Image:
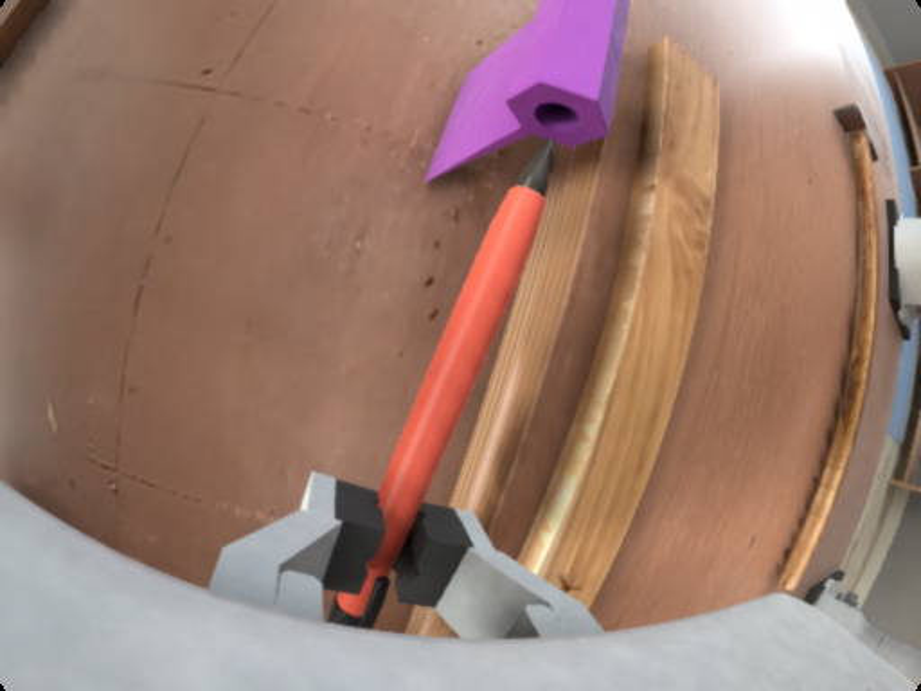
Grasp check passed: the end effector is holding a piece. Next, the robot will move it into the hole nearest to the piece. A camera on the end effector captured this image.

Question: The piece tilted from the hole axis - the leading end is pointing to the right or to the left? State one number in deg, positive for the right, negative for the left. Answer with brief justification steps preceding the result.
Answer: Leading end at (552, 138)
50 mm back along its center line: (455, 369)
If it were straight, that would be at (481, 381)
The difference has a component of 29.6 px to the left
At about 5.48 px/mm, that's 29.6 / 5.48 = 5.4 mm
Its back end leans asin(5.4 / 50) = 6° that way, so its leading end points to the right
Answer: 6
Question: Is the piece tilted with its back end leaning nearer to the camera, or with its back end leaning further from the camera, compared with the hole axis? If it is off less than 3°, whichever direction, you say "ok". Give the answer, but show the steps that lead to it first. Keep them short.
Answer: If it were straight, the piece would be seen about 57° from end-on
It's seen about 61° from end-on
Its back end leans 61 - 57 = 4° further from the camera, so its leading end points nearer to the camera
Answer: Further
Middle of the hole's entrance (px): (557, 117)
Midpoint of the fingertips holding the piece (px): (382, 515)
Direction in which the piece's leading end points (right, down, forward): [0.39, -0.92, -0.08]
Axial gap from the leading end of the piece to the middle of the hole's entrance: 5.3 mm
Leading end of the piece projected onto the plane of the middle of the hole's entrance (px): (557, 118)
